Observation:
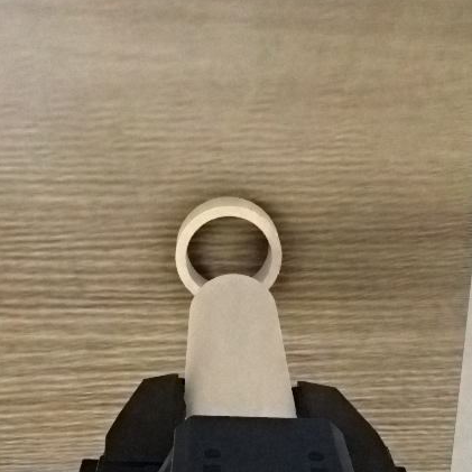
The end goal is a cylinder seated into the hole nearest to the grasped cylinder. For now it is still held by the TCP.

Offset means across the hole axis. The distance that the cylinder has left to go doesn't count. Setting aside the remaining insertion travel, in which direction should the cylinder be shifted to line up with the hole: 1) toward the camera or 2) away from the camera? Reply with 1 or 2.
1
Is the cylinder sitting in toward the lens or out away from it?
out
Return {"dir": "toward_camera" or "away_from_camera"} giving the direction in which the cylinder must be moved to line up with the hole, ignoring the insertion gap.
{"dir": "toward_camera"}
